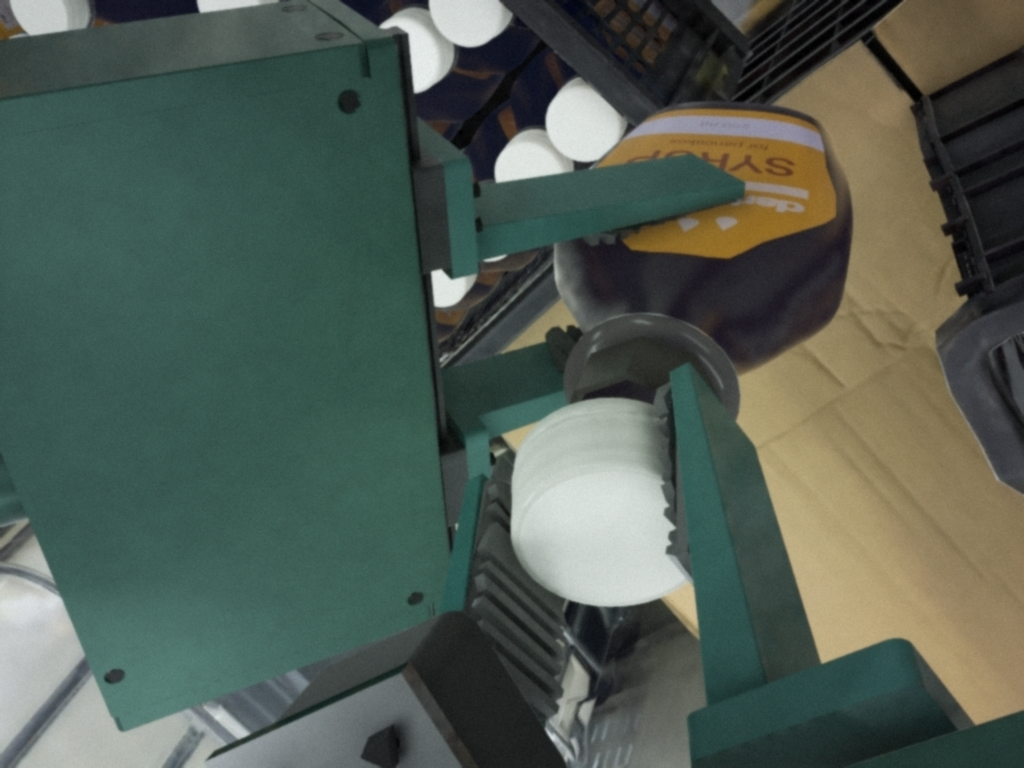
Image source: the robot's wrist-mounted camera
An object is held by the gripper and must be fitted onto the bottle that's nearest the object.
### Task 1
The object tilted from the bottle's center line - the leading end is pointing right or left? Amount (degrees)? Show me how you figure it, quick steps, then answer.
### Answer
Leading end at (609, 471)
10 mm back along its center line: (610, 507)
If it were straight, that would be at (596, 504)
The difference has a component of 14.4 px right
At about 5.42 px/mm, that's 14.4 / 5.42 = 2.7 mm
Its tail end leans asin(2.7 / 10) = 16° that way, so its leading end points left
Answer: Left, 16 degrees
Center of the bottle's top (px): (633, 439)
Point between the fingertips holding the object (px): (607, 467)
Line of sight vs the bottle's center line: 38 degrees
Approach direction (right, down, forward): [0.31, -0.54, 0.78]
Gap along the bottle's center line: 12.2 mm
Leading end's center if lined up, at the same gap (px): (620, 476)
